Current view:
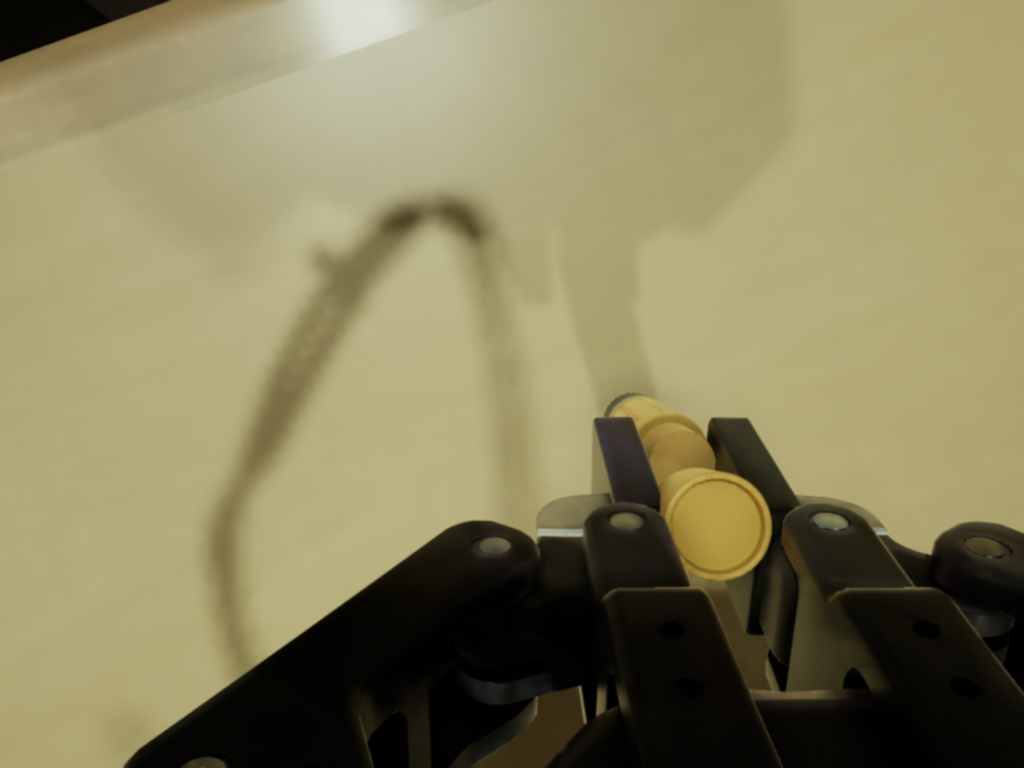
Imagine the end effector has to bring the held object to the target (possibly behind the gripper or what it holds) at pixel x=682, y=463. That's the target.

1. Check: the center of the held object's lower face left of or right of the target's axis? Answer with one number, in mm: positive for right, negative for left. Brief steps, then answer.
Leading end at (696, 516), target at (682, 463)
Gap along the axis ≈ 16.9 mm
Pushed straight on, it lands at (676, 496)
Its miss has a component of 5.4 px left
Scale that way ≈ 5.7 px/mm
Offset = 5.4 / 5.7 = 0.9 mm
=> -0.9
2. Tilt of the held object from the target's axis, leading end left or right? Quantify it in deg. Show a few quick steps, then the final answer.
Leading end at (696, 516)
10 mm back along its center line: (710, 522)
If it were straight, that would be at (709, 531)
The difference has a component of 0.3 px right
At about 6.83 px/mm, that's 0.3 / 6.83 = 0.0 mm
Its tail end leans asin(0.0 / 10) = 0° that way
=> 0 degrees
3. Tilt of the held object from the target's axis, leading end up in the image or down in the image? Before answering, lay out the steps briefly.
Leading end at (696, 516)
10 mm back along its center line: (710, 522)
If it were straight, that would be at (709, 531)
The difference has a component of 8.2 px up in the image
At about 6.75 px/mm, that's 8.2 / 6.75 = 1.2 mm
Its tail end leans asin(1.2 / 10) = 7° that way, so its leading end points down in the image
=> down
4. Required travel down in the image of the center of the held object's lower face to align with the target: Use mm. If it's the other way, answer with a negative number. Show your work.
Leading end at (696, 516), target at (682, 463)
Gap along the axis ≈ 16.9 mm
Pushed straight on, it lands at (676, 496)
Its miss has a component of 32.5 px down in the image
Scale that way ≈ 5.64 px/mm
Offset = 32.5 / 5.64 = 5.8 mm
=> -5.8
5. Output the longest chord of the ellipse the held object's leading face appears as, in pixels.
98 px
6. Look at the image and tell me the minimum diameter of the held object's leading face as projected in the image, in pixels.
96 px
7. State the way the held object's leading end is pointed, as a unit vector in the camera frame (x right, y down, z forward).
[-0.01, 0.05, 1.00]
